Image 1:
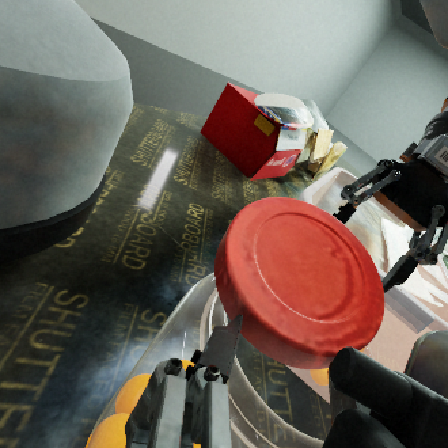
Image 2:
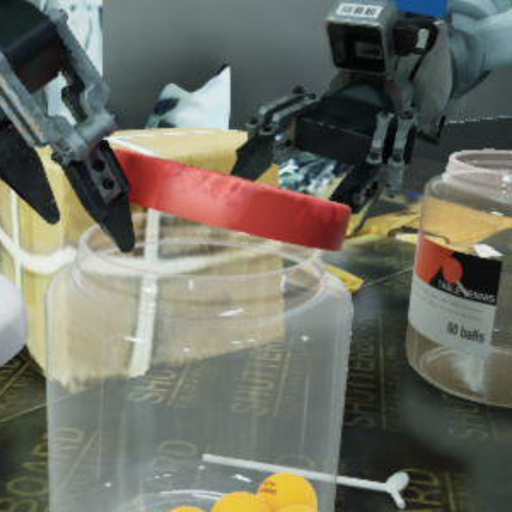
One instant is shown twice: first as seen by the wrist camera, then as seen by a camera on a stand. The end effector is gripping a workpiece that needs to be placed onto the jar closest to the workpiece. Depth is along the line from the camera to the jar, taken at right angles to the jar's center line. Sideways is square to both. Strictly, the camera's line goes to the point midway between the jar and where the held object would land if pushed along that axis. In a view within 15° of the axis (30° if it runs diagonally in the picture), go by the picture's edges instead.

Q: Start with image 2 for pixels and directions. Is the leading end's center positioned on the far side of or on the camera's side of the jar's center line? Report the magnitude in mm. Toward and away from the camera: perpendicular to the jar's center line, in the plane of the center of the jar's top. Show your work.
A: Image 2: leading end at (222, 219), jar at (201, 240)
Image 1: leading end at (298, 276), jar at (307, 333)
Let g be the gap along the axis, d the offset away from image 2's camera, and s the offset to the right in image 2
s ≈ 10.9 mm
In image 2 it looks 11.3 mm out along the axis: 0.96 g + 0.27 d = 11.3
In image 1 it looks -33.9 mm across the axis (down is positive): 0.85 d - 0.52 s = -33.9
Solving: g = 21.1 mm, d = -33.2 mm
So: 33.2 mm to the camera's side
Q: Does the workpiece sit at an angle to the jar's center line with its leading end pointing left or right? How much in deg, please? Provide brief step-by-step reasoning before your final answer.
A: Leading end at (222, 219)
20 mm back along its center line: (231, 182)
If it were straight, that would be at (223, 181)
The difference has a component of 7.8 px right
At about 1.93 px/mm, that's 7.8 / 1.93 = 4.0 mm
Its tail end leans asin(4.0 / 20) = 12° that way, so its leading end points left
So: 12° left
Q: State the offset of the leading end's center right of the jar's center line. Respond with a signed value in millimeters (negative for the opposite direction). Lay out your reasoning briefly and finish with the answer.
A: Leading end at (222, 219), jar at (201, 240)
Gap along the axis ≈ 21.1 mm
Pushed straight on, it lands at (220, 257)
Its miss has a component of 19.8 px right
Scale that way ≈ 1.82 px/mm
Offset = 19.8 / 1.82 = 10.9 mm
So: 10.9
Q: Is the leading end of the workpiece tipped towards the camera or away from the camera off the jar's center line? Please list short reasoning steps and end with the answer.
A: If it were straight, the workpiece would be seen about 76° from end-on
It's seen about 87° from end-on
Its tail end leans 87 - 76 = 11° away from the camera, so its leading end points towards the camera
So: Towards
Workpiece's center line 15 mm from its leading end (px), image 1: (307, 266)
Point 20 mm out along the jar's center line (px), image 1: (324, 317)
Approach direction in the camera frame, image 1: [-0.58, 0.74, 0.34]
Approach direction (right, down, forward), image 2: [-0.04, 0.95, 0.31]
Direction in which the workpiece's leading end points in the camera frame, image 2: [-0.24, 0.96, 0.12]
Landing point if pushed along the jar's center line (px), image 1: (283, 294)
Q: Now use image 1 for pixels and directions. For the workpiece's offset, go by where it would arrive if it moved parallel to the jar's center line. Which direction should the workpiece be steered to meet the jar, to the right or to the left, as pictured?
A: It should be steered to the right.
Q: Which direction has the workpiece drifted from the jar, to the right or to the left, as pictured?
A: It has drifted to the left.
